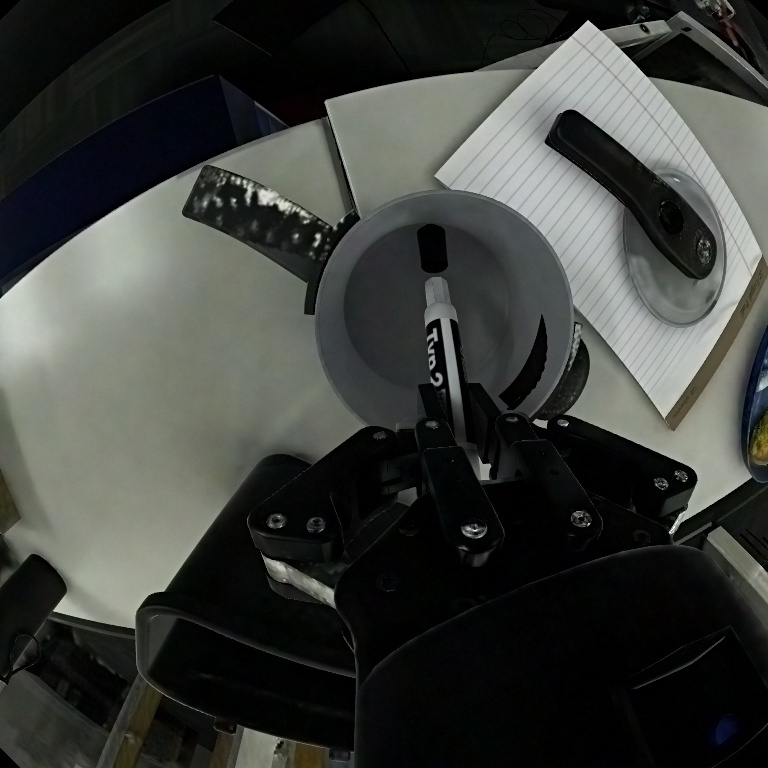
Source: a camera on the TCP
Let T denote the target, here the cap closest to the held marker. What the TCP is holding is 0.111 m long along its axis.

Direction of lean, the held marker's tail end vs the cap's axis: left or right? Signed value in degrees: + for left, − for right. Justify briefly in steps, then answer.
Leading end at [435, 284]
50 mm back along its center line: [446, 360]
If it were straight, that would be at [443, 370]
The difference has a component of 4.1 px right
At about 2.01 px/mm, that's 4.1 / 2.01 = 2.0 mm
Its tail end leans asin(2.0 / 50) = 2° that way, so its leading end points left
So: -2

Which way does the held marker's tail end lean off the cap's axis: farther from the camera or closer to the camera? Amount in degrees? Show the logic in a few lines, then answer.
If it were straight, the held marker would be seen about 60° from end-on
It's seen about 47° from end-on
Its tail end leans 60 - 47 = 13° closer to the camera, so its leading end points farther from the camera
So: closer, 13°

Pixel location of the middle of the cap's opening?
[434, 266]

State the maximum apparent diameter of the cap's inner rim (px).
23 px

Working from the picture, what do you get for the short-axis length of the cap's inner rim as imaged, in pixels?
12 px

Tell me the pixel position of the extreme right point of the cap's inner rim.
[446, 265]

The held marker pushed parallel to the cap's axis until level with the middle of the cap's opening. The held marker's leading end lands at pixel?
[433, 263]
